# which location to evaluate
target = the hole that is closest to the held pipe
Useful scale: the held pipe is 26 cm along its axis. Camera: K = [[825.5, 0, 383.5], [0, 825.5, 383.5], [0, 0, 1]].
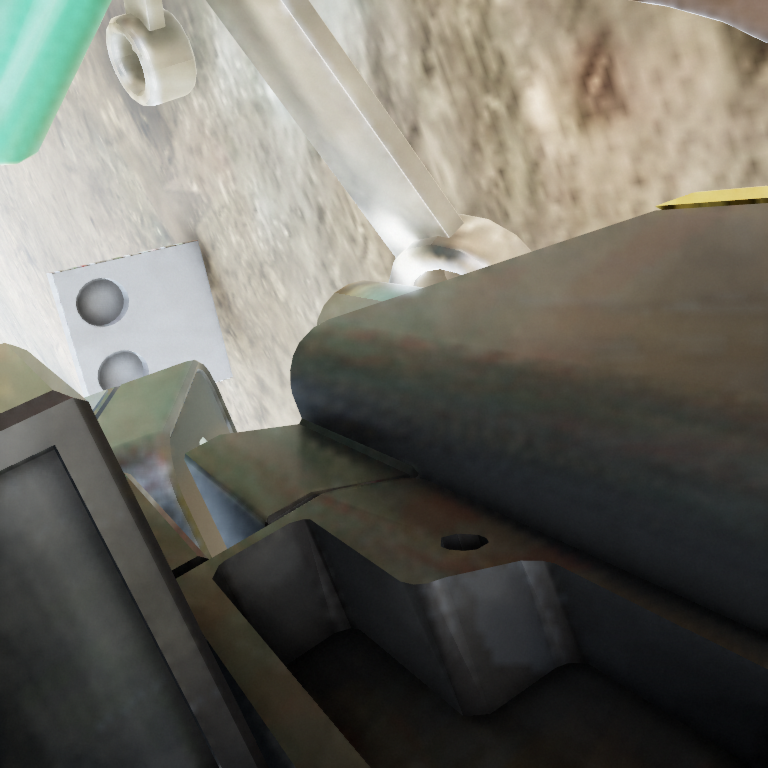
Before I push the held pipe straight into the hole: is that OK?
Not yet. Tilt the held pipe's tail end 4 degrees right and 3 degrees toward the top of the picture, pivoting on its leading end. Then push it straight in.
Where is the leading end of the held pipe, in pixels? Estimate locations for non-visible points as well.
x=361, y=328
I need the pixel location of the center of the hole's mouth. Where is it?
x=102, y=302
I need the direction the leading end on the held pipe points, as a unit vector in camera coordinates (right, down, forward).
[-0.46, -0.17, 0.87]
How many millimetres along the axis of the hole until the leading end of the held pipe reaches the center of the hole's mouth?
Hard to tell from nearly end-on: roughly 263 to 312 mm. A look from the side would help.
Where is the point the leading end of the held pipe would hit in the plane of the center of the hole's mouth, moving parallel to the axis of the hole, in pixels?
x=103, y=302
